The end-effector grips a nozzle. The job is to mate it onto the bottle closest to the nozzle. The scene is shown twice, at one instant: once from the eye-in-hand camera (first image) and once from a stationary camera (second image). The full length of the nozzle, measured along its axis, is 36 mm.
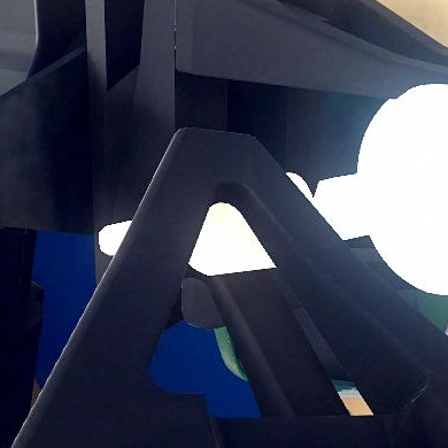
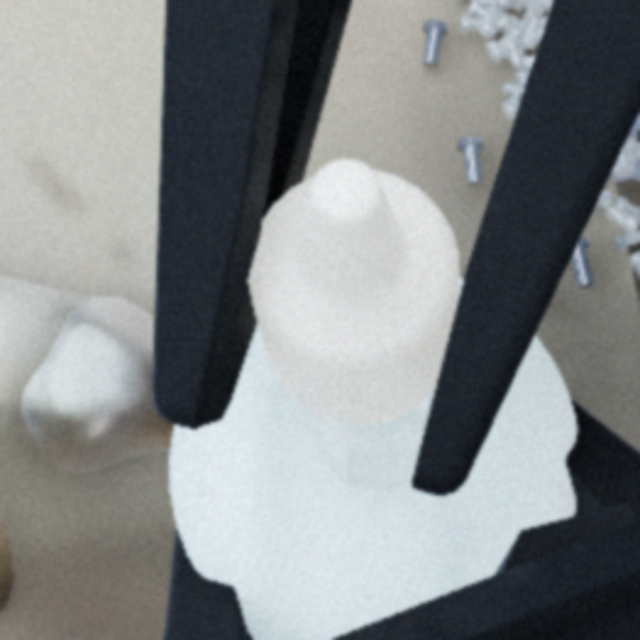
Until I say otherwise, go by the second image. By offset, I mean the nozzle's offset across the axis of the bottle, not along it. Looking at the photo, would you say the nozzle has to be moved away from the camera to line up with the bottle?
No
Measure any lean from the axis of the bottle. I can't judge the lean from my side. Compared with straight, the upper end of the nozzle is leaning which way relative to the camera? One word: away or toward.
toward
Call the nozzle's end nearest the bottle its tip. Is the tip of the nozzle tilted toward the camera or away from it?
away
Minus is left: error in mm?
-1 mm
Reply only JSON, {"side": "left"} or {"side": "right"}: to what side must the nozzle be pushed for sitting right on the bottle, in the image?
{"side": "right"}
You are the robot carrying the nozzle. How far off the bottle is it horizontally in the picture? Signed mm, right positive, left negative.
-1 mm
